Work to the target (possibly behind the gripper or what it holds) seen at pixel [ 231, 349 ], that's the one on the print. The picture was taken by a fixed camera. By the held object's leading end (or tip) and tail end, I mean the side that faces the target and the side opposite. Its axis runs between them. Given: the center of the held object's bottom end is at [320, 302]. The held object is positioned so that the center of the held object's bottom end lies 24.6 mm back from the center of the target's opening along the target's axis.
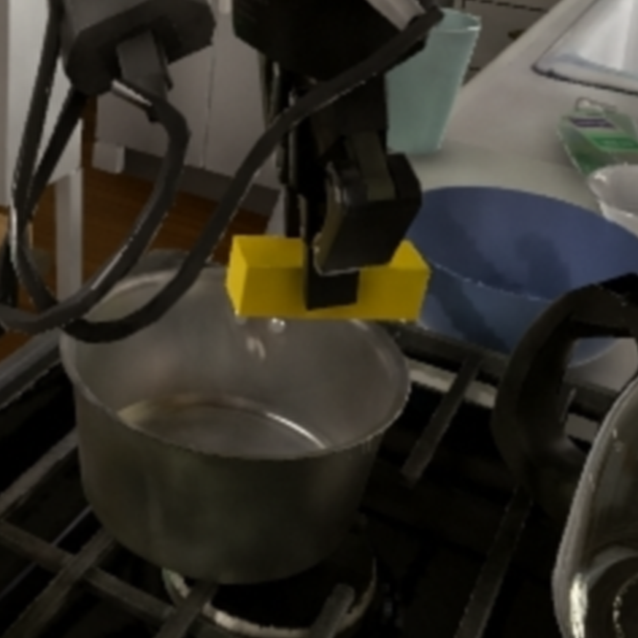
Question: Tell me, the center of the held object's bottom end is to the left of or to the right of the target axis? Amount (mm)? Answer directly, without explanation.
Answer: Right, 35.7 mm

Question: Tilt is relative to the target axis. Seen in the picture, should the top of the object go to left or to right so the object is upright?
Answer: left

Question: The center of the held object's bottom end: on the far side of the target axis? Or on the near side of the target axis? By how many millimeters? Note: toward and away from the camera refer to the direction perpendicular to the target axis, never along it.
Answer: Hard to tell from this view: probably between 5.0 mm to the far side and 15.0 mm to the far side. I'd look again from closer, or from another side.

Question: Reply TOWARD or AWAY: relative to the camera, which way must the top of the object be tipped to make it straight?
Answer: AWAY

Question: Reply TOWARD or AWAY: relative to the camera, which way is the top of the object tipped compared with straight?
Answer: TOWARD

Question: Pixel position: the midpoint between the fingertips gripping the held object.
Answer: [317, 276]

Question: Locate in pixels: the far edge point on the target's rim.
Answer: [246, 273]

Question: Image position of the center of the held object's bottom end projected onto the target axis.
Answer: [237, 301]

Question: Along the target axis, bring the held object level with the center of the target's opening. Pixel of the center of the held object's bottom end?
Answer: [312, 350]
